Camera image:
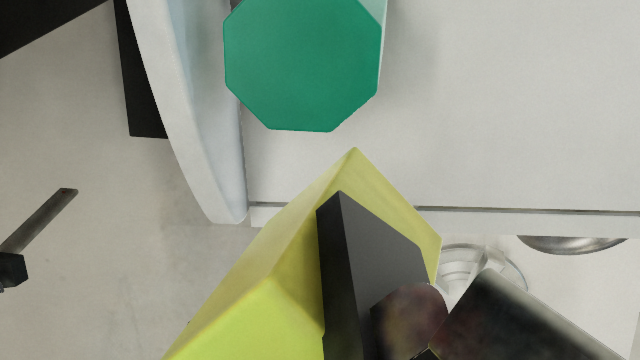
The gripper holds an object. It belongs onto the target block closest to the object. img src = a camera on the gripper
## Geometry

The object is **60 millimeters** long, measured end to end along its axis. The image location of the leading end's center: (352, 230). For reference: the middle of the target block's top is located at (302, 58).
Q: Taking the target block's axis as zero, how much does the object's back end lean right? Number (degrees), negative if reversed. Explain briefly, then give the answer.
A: Leading end at (352, 230)
30 mm back along its center line: (321, 296)
If it were straight, that would be at (340, 312)
The difference has a component of 23.2 px left
At about 5.31 px/mm, that's 23.2 / 5.31 = 4.4 mm
Its back end leans asin(4.4 / 30) = 8° that way, so its leading end points right
Final answer: -8

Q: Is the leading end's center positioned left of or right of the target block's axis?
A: Right

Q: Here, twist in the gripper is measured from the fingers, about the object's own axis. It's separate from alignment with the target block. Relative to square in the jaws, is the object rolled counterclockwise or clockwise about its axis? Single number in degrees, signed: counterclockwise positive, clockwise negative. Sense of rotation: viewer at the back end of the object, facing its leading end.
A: -1

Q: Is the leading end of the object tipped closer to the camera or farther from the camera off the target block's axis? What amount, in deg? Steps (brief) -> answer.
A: If it were straight, the object would be seen about 32° from end-on
It's seen about 27° from end-on
Its back end leans 32 - 27 = 5° closer to the camera, so its leading end points farther from the camera
Final answer: Farther, 5°

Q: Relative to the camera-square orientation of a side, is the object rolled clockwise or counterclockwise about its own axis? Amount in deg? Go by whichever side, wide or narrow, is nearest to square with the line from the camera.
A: Clockwise, 23°

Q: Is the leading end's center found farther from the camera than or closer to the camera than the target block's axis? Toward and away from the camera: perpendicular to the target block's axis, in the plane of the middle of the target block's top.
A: Farther

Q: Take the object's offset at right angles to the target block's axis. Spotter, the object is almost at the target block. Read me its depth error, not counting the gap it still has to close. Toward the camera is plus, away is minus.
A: -29.7 mm
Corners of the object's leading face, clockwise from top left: (266, 222), (355, 143), (444, 239), (349, 308)
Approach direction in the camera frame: [0.12, -0.45, 0.88]
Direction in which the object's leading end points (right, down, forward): [0.24, -0.35, 0.91]
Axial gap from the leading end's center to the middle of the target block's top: 19.2 mm
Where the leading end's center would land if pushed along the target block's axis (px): (358, 191)
